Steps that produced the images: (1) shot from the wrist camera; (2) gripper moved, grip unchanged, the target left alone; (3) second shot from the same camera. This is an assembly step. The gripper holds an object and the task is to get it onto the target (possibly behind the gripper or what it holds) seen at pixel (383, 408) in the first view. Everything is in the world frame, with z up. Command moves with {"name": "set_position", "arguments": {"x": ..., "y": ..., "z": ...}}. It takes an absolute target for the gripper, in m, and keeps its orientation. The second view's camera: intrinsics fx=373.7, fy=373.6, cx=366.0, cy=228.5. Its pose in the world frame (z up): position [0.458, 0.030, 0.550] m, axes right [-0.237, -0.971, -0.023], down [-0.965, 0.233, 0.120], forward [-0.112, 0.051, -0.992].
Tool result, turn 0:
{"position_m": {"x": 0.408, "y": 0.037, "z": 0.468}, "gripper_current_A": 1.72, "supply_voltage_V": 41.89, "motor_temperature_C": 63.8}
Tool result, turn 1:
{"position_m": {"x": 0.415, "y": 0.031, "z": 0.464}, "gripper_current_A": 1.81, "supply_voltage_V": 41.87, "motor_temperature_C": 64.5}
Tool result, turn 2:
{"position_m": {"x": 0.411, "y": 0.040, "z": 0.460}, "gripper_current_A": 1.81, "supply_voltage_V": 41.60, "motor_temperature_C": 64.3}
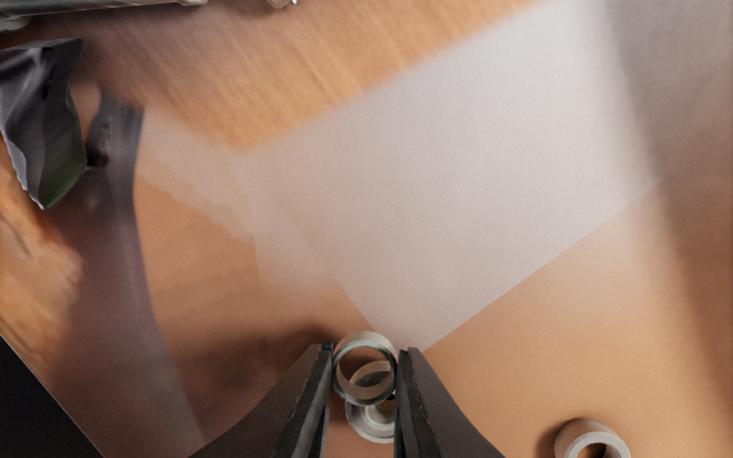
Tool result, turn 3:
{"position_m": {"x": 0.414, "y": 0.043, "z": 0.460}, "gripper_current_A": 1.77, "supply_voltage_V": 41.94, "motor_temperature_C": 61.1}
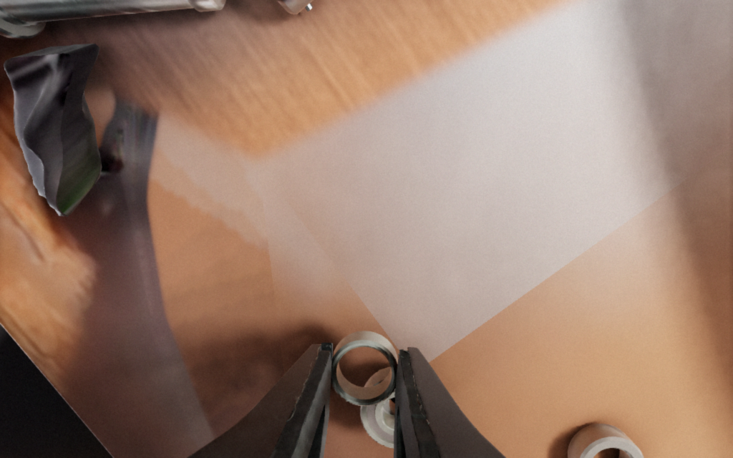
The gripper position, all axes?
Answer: {"x": 0.414, "y": 0.043, "z": 0.460}
